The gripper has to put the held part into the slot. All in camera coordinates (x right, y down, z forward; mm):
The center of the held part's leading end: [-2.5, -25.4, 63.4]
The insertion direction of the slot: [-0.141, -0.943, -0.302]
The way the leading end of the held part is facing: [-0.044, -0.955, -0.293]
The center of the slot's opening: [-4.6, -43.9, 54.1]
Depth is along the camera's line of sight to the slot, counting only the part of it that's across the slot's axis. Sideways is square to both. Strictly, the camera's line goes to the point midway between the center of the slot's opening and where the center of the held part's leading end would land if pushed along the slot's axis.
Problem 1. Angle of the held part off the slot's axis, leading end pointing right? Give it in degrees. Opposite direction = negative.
5.6
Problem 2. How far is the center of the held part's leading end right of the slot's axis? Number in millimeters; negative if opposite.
-0.8
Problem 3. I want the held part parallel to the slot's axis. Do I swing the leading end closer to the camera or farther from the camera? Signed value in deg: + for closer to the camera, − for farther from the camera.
0.6
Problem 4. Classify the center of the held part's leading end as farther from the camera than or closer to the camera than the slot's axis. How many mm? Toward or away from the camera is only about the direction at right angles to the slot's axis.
3.2 mm farther
